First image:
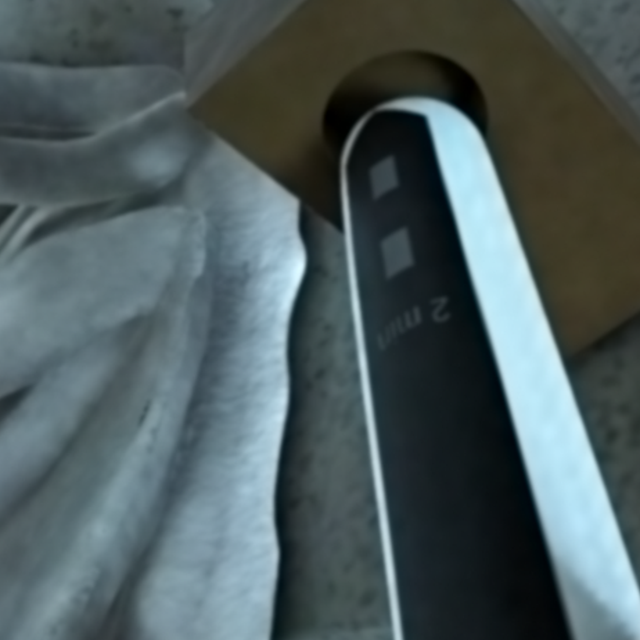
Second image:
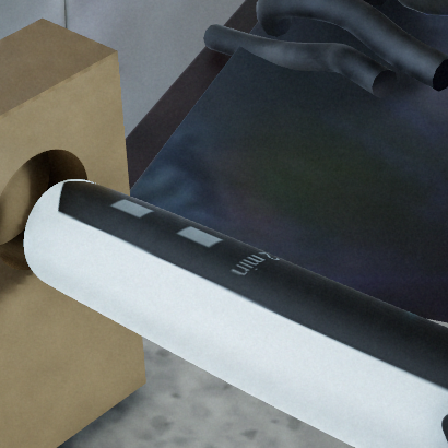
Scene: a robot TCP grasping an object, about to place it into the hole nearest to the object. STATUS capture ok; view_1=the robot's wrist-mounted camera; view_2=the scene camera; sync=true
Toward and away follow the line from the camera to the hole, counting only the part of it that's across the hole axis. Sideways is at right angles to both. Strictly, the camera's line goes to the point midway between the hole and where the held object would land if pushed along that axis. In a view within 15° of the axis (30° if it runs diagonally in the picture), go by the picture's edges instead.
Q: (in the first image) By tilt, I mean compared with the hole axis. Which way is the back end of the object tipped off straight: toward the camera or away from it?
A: The back end is tipped toward the camera.
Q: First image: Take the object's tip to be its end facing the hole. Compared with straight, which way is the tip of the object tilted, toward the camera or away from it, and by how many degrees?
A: Away from the camera, 5°
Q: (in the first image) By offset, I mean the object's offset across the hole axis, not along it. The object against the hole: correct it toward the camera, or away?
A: toward the camera
